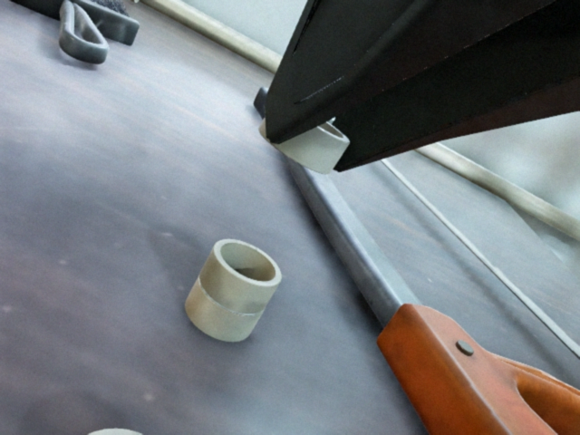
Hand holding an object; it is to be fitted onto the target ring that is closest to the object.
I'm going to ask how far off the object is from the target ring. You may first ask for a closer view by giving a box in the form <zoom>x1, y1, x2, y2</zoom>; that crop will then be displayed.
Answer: <zoom>140, 50, 430, 340</zoom>
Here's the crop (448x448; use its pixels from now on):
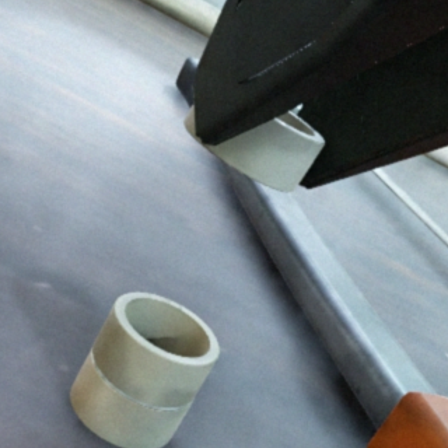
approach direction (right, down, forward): [-0.46, 0.81, 0.36]
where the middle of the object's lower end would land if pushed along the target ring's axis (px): (148, 323)
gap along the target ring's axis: 34.8 mm
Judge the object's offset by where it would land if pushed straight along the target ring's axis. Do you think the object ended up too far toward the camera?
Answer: Yes
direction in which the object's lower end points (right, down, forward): [-0.52, 0.80, 0.29]
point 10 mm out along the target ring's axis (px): (192, 282)
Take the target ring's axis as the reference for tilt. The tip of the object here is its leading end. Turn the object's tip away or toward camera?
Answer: away
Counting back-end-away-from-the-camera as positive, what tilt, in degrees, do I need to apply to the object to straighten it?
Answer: -4 degrees
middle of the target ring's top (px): (168, 326)
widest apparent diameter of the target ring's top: 116 px
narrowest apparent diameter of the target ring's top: 55 px
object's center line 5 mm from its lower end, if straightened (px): (253, 129)
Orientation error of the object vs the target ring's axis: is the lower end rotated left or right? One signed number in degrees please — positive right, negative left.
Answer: -3
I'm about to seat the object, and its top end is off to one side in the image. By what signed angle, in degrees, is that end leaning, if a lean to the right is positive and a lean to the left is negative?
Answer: 3°
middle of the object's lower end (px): (238, 156)
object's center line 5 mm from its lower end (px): (255, 130)
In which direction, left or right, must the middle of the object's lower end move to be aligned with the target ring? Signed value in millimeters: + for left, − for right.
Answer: -3.5
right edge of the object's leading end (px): (293, 191)
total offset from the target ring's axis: 4.3 mm
